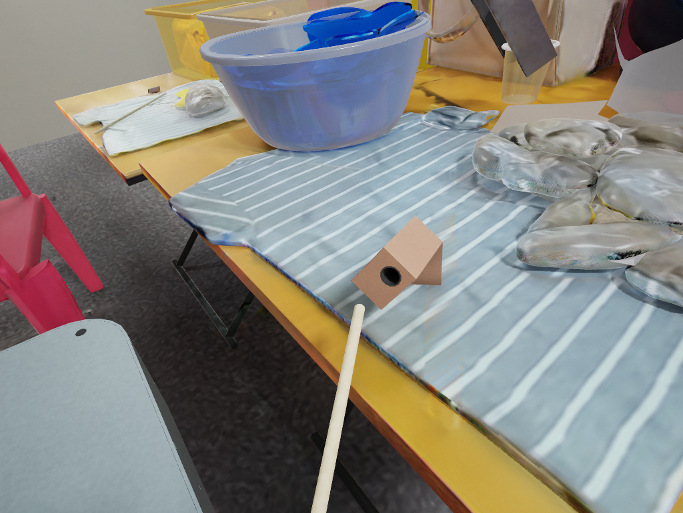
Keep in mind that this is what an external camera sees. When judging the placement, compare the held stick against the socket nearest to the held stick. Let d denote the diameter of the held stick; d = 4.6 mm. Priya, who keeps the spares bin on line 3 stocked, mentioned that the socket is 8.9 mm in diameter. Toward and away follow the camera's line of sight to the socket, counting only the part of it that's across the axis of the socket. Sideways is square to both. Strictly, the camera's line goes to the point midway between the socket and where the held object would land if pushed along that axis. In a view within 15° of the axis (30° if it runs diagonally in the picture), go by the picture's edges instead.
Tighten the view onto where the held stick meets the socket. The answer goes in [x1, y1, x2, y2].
[310, 250, 450, 390]
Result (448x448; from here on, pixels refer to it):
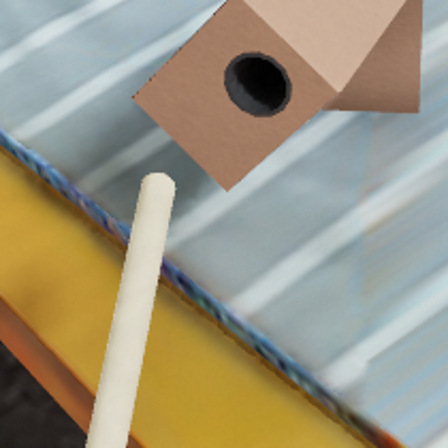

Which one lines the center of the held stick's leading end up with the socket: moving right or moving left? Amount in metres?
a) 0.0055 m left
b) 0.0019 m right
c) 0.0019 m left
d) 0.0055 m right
b

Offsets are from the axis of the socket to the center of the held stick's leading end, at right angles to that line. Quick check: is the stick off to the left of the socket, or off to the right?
It's off to the left.

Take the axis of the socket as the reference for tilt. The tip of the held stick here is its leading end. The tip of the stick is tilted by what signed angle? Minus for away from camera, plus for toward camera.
+10°

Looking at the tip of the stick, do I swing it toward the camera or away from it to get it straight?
Away

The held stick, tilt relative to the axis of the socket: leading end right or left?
left

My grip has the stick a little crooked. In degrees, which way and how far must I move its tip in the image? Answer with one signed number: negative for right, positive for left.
-23°

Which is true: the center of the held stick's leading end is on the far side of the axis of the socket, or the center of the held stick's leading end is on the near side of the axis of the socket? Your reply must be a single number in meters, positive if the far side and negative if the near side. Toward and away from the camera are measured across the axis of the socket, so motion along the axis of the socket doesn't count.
0.0097

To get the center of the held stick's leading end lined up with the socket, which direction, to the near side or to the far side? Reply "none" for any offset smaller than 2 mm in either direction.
near side
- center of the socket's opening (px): (257, 84)
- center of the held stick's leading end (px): (159, 178)
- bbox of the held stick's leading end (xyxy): [143, 168, 176, 189]
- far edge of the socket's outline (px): (240, 104)
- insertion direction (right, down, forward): [0.44, -0.38, 0.81]
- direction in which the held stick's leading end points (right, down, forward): [0.19, -0.70, 0.69]
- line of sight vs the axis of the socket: 33°
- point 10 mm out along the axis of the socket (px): (232, 115)
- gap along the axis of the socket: 0.0188 m
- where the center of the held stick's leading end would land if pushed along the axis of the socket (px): (211, 118)
